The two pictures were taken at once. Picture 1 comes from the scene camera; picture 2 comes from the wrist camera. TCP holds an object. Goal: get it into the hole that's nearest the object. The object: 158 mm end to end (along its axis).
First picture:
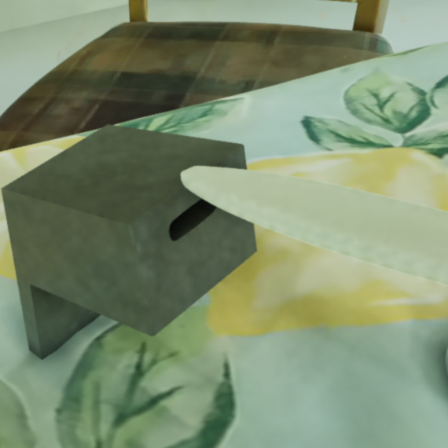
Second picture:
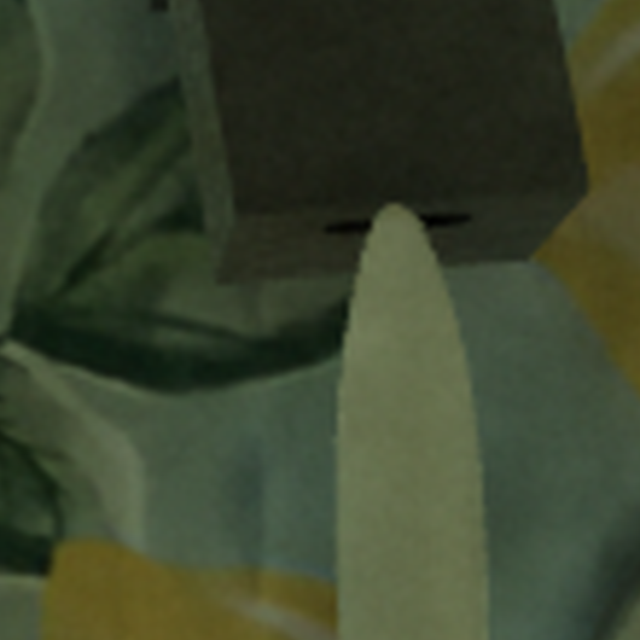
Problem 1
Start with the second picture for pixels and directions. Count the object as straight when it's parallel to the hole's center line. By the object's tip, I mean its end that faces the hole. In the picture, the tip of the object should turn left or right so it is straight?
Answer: left

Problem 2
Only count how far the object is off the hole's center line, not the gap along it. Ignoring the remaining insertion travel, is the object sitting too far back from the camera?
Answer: No.

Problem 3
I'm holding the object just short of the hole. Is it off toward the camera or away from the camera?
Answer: It's off toward the camera.

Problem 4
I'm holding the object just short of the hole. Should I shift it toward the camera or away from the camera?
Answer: I should shift it away from the camera.
